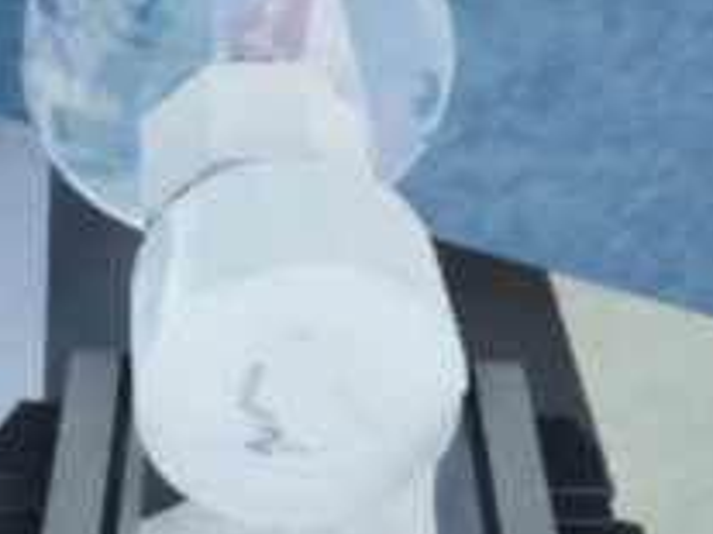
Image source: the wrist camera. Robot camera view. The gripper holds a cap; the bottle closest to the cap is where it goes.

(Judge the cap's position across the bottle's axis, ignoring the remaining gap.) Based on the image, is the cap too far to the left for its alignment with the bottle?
No
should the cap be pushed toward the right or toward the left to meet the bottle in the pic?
toward the left
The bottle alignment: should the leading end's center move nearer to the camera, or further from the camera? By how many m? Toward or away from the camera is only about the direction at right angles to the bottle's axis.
0.0005 m nearer
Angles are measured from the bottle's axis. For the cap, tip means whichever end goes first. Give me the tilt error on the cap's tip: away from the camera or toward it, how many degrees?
Away from the camera, 7°
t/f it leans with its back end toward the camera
true
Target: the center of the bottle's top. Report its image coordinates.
[264, 252]
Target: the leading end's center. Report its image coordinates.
[283, 284]
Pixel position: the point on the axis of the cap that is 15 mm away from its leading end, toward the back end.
[296, 369]
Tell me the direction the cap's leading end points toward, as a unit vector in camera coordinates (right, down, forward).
[-0.08, -0.62, 0.78]
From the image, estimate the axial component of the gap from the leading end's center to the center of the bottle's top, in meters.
0.0050
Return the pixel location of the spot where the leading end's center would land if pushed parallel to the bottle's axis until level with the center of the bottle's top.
[279, 253]
